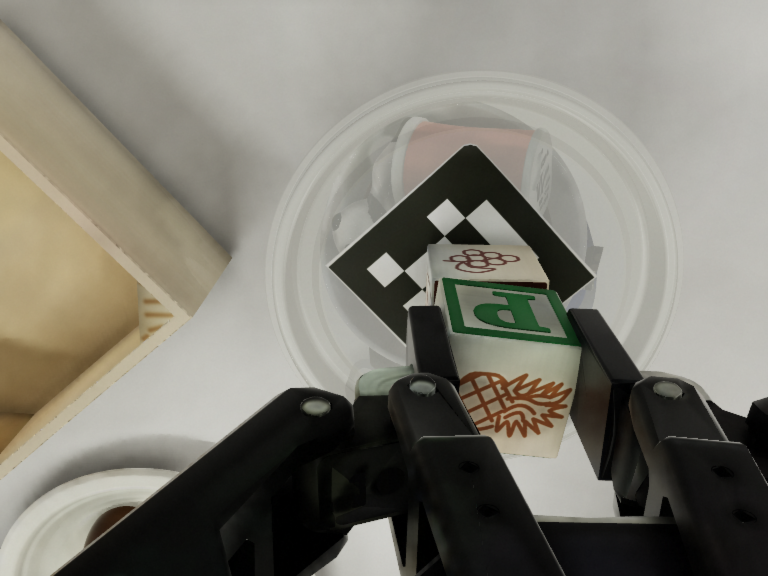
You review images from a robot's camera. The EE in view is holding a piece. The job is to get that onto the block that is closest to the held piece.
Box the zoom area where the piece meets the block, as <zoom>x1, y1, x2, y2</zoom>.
<zoom>380, 190, 630, 440</zoom>
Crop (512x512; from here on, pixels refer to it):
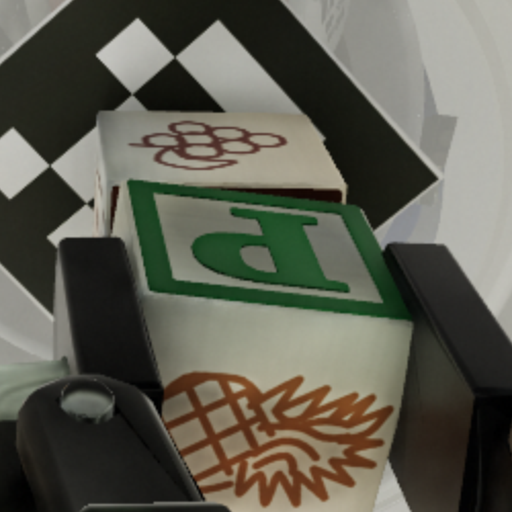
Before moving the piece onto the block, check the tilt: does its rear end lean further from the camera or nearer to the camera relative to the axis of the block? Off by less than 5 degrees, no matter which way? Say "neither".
neither
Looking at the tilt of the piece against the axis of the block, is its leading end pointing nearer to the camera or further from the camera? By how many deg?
nearer, 4 degrees
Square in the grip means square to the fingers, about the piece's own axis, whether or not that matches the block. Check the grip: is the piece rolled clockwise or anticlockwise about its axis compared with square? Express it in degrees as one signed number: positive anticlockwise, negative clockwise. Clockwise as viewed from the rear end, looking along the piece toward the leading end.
-6
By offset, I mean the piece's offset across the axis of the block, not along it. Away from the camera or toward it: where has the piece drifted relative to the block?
Toward it
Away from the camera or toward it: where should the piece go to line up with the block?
Away from it
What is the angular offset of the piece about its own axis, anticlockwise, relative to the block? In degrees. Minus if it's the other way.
-7
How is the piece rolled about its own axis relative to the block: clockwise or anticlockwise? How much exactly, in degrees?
clockwise, 7 degrees
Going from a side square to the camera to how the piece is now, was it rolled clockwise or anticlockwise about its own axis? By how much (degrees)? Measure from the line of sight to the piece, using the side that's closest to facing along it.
clockwise, 25 degrees
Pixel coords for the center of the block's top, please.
[220, 293]
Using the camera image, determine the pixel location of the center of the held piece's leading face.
[219, 297]
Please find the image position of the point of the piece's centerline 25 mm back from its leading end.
[251, 406]
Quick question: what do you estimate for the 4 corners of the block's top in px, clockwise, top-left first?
[105, 179], [350, 184], [328, 401], [97, 396]
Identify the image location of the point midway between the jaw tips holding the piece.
[245, 316]
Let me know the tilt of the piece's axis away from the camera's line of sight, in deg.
29 degrees
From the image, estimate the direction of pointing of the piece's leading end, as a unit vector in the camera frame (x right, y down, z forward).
[-0.01, -0.41, 0.91]
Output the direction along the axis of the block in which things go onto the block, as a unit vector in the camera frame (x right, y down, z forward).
[0.02, -0.36, 0.93]
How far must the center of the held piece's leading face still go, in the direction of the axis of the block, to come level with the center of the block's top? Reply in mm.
2.3 mm
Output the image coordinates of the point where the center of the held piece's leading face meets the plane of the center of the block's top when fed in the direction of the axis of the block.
[217, 289]
